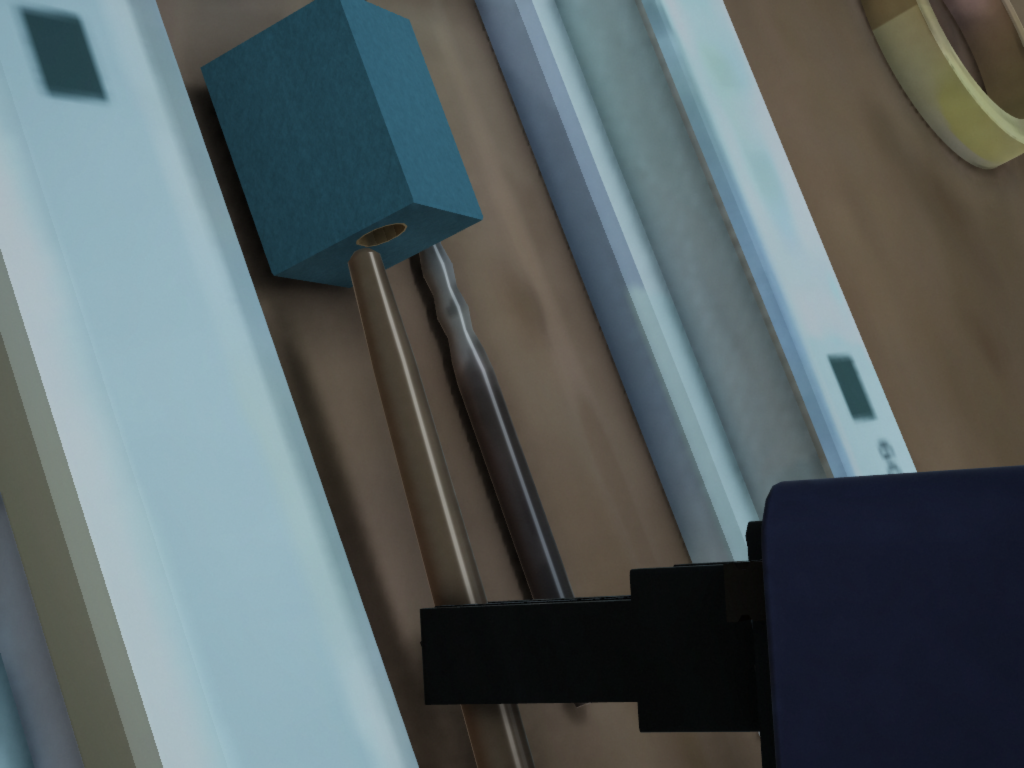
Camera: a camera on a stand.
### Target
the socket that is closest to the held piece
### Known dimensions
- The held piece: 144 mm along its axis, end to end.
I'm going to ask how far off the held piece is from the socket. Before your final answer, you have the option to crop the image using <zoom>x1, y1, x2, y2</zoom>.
<zoom>210, 150, 490, 430</zoom>
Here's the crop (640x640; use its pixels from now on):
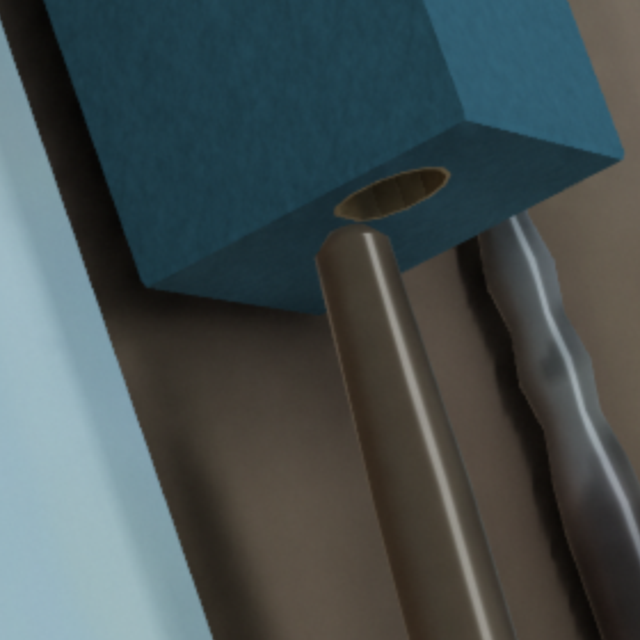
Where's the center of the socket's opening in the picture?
x=393, y=195
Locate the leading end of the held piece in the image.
x=346, y=229
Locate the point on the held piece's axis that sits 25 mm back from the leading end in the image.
x=433, y=540
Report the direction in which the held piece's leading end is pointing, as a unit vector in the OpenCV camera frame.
[-0.27, -0.95, 0.17]
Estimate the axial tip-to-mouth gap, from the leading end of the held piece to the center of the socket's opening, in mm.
4 mm
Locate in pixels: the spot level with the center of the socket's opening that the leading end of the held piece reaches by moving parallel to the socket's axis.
x=329, y=182
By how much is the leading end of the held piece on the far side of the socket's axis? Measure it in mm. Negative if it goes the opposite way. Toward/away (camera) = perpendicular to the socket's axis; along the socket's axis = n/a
-9
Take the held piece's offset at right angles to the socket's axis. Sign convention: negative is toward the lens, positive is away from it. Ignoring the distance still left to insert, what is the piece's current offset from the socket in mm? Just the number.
-9
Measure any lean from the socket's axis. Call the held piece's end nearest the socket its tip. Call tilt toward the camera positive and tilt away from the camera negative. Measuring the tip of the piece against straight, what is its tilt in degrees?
+1.9°
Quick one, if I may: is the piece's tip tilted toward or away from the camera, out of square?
Toward
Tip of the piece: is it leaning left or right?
Right.
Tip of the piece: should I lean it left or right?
Left.
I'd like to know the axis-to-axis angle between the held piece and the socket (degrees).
4.5 deg
